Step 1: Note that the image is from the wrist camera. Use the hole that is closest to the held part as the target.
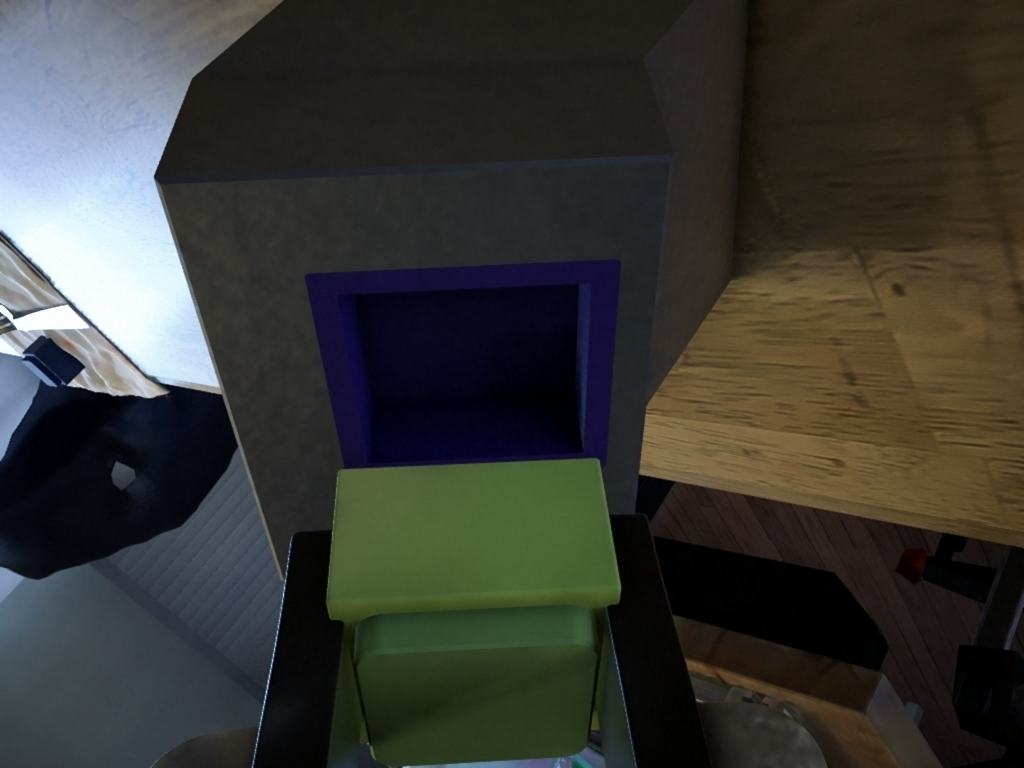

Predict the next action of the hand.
It's lined up and straight, so push it straight in.
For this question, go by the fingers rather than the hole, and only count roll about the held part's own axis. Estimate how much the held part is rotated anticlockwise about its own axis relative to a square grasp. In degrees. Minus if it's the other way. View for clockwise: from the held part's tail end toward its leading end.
-0.2
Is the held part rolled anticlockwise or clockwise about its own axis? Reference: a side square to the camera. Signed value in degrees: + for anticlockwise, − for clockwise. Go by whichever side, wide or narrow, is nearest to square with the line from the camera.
0.0
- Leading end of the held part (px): [472, 543]
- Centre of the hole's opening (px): [470, 380]
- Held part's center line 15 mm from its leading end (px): [476, 642]
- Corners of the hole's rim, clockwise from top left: [337, 295], [591, 283], [583, 452], [368, 463]
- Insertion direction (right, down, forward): [-0.05, -0.69, 0.72]
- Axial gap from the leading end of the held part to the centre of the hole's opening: 31.1 mm
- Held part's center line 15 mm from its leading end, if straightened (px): [475, 643]
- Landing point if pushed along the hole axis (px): [467, 380]
